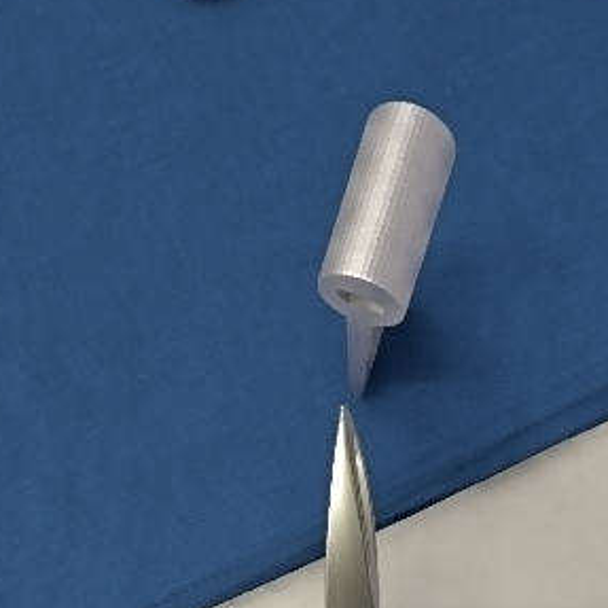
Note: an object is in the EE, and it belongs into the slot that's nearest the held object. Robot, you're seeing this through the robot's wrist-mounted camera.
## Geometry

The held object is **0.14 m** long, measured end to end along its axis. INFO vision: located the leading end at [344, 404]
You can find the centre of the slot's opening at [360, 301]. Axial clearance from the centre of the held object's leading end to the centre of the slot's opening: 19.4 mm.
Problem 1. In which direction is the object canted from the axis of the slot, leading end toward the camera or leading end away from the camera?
Toward
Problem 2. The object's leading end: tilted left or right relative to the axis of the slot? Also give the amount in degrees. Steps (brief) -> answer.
Leading end at [344, 404]
30 mm back along its center line: [351, 560]
If it were straight, that would be at [297, 553]
The difference has a component of 54.6 px right
At about 4.99 px/mm, that's 54.6 / 4.99 = 10.9 mm
Its tail end leans asin(10.9 / 30) = 21° that way, so its leading end points left
So: Left, 21°
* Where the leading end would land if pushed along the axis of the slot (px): [375, 307]
